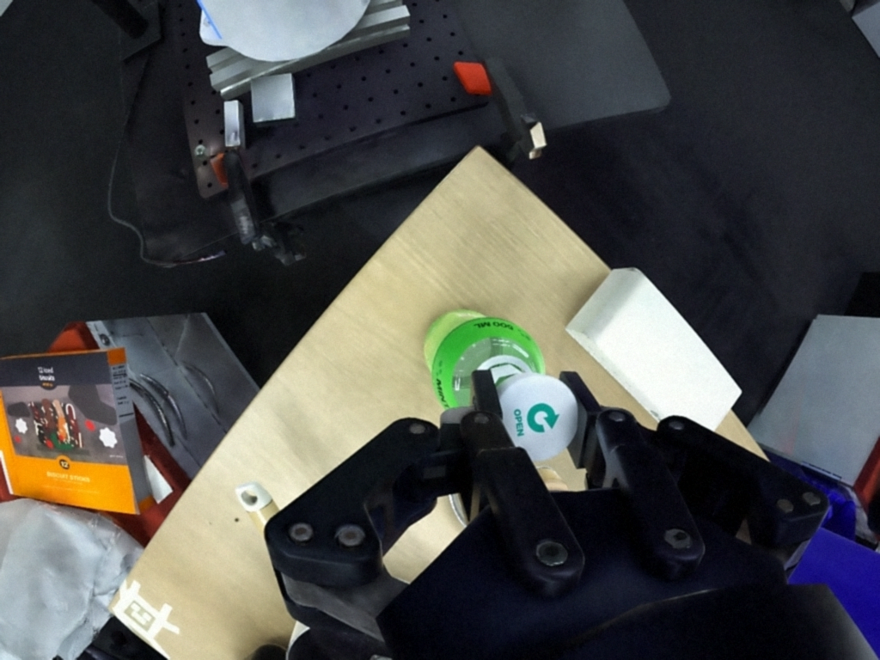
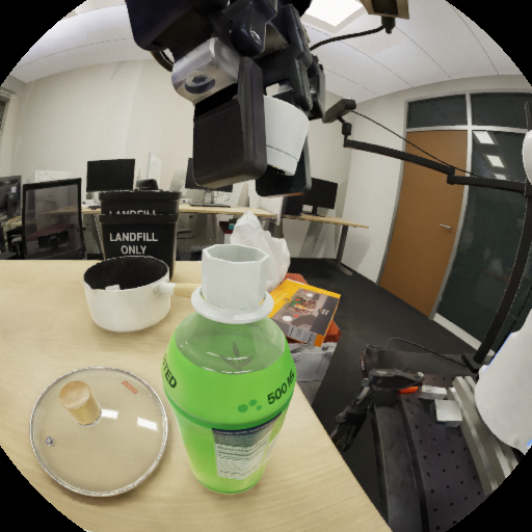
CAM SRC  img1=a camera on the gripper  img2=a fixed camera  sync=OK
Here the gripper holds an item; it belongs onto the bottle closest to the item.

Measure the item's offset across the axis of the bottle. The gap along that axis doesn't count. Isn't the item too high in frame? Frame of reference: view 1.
Yes

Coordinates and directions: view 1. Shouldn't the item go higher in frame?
No

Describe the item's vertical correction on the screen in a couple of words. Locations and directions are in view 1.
Move it down

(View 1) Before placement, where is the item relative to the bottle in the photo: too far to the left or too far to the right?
It's too far to the left.

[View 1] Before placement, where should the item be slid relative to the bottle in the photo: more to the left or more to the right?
It should be slid more to the right.

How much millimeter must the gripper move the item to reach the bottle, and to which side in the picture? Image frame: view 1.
1.9 mm to the right

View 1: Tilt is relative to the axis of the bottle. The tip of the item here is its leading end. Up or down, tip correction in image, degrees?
Up 9°

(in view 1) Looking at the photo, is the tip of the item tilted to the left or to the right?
To the right.

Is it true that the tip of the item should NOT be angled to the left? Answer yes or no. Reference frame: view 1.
no

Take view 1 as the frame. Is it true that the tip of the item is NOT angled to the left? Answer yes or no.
yes
